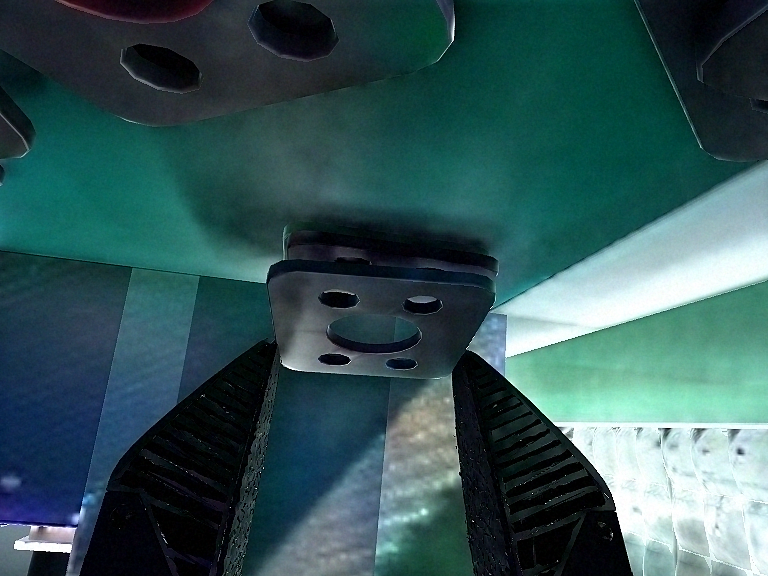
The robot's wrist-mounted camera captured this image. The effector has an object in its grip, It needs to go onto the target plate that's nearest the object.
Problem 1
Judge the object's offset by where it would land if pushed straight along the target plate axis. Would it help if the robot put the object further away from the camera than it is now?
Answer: Yes
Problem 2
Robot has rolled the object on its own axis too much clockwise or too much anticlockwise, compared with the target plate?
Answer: anticlockwise
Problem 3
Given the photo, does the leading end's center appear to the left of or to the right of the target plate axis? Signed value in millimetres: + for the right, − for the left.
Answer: -0.6
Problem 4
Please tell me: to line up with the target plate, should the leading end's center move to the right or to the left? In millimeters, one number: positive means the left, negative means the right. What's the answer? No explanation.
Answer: -0.6
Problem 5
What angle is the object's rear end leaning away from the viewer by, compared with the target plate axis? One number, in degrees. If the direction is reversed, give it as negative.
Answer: -15
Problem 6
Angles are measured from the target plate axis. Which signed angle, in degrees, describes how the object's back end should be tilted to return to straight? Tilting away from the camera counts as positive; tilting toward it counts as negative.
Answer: +15°
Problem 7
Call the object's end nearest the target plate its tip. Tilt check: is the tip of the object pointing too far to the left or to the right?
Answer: left
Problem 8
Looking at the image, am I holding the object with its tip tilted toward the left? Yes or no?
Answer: Yes
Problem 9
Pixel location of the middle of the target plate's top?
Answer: (380, 285)
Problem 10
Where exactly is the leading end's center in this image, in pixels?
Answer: (374, 325)
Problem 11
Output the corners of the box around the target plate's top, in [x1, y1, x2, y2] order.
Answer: [284, 238, 509, 316]
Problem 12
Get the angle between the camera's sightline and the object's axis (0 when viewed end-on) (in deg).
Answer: 64°
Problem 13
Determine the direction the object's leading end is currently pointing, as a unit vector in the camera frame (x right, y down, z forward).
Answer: [0.03, -0.87, 0.50]
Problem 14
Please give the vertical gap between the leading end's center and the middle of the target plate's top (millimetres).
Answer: 12.6 mm
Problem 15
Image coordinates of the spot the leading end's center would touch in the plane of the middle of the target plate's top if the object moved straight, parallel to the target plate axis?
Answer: (378, 278)
